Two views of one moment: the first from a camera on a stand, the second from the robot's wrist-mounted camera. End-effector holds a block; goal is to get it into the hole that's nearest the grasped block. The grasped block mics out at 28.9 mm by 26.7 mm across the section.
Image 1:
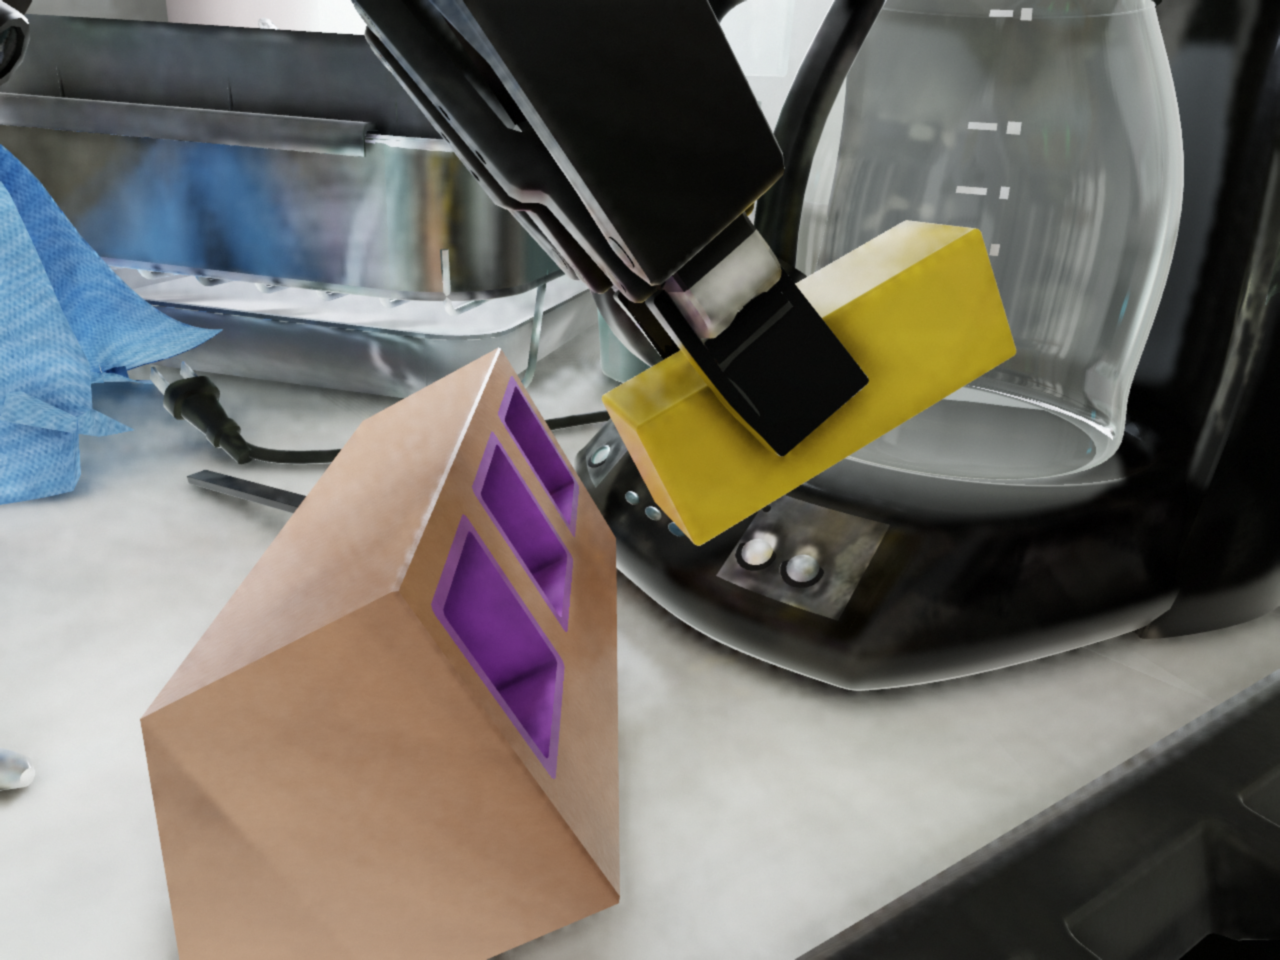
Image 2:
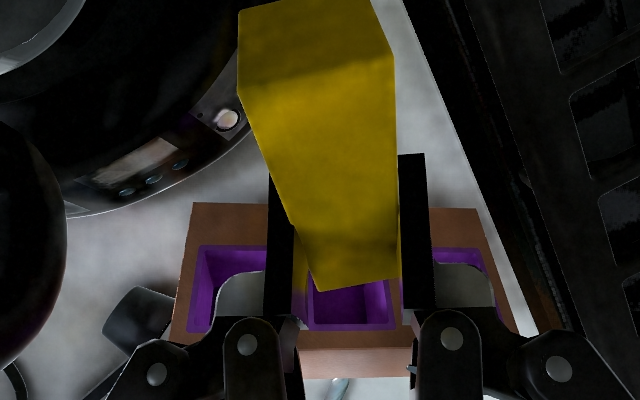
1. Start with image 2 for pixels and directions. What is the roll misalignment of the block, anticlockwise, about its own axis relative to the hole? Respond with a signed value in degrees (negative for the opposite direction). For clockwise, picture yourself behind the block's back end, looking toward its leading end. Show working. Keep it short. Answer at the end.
Across its leading end, its midline runs from (313, 254) to (390, 239)
Matched to the hole, that would run from (312, 252) to (391, 242)
So it's rolled about 4° anticlockwise
So: 4

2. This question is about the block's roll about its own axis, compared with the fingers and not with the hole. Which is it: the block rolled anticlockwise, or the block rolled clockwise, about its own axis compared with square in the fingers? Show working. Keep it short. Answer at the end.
Across its leading end, its midline runs from (313, 254) to (390, 239)
Square in the fingers, that would run from (312, 249) to (391, 244)
So it's rolled about 9° anticlockwise
So: anticlockwise

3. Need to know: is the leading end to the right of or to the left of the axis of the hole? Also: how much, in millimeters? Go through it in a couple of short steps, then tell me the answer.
Leading end at (351, 247), hole at (348, 285)
Gap along the axis ≈ 26.8 mm
Pushed straight in, it lands at (340, 281)
Its miss has a component of 8.9 px to the left
Scale that way ≈ 2.58 px/mm
Offset = 8.9 / 2.58 = 3.4 mm
So: 3.4 mm left

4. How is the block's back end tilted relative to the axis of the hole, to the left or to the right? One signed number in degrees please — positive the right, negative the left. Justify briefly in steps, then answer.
Leading end at (351, 247)
50 mm back along its center line: (329, 140)
If it were straight, that would be at (386, 141)
The difference has a component of 53.9 px to the left
At about 4.17 px/mm, that's 53.9 / 4.17 = 12.9 mm
Its back end leans asin(12.9 / 50) = 15° that way, so its leading end points to the right
So: -15
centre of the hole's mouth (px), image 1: (527, 527)
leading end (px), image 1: (646, 470)
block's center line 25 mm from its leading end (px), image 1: (749, 409)
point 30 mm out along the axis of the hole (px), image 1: (657, 462)
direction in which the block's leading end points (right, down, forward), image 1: [-0.86, 0.51, -0.11]
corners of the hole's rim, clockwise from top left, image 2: (311, 251), (378, 251), (389, 323), (314, 324)
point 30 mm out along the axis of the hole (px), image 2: (362, 246)
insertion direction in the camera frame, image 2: [-0.10, 0.60, 0.79]
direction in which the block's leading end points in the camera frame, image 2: [0.17, 0.61, 0.78]
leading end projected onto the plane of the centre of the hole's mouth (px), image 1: (533, 527)
